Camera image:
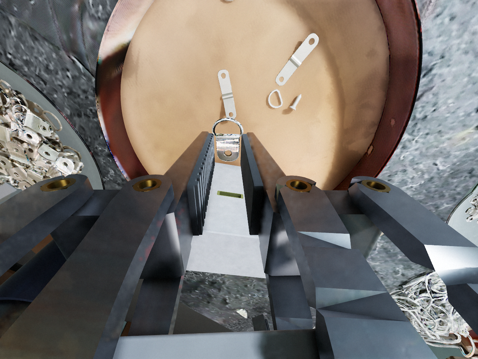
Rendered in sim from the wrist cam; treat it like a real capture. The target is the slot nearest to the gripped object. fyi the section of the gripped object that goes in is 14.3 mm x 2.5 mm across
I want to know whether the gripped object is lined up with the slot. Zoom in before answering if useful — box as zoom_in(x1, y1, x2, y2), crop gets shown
zoom_in(170, 100, 310, 240)
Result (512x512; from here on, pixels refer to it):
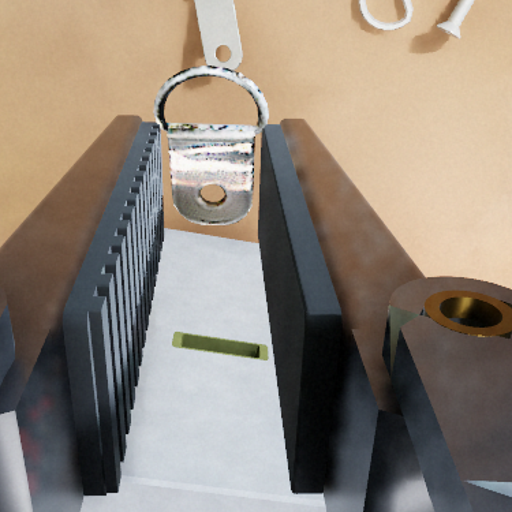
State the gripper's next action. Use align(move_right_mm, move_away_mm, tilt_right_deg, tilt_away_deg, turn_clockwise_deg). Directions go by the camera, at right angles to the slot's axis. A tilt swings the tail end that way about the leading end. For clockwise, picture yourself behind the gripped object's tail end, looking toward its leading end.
align(5.7, 0.0, 8, 14, 0)
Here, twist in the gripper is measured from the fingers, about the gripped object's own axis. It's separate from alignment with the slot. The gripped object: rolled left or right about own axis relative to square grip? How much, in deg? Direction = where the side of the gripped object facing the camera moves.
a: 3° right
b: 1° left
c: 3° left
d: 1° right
c
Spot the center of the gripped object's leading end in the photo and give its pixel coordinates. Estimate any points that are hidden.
(213, 224)
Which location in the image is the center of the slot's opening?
(220, 345)
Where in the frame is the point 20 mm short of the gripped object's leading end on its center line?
(211, 127)
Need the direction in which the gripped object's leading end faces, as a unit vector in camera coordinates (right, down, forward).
[-0.03, 0.71, 0.70]
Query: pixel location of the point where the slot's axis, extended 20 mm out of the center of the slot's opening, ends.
(237, 262)
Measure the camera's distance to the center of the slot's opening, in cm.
13.6 cm
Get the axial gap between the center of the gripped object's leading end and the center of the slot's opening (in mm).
26.9
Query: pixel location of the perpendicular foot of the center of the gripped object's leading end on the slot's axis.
(243, 229)
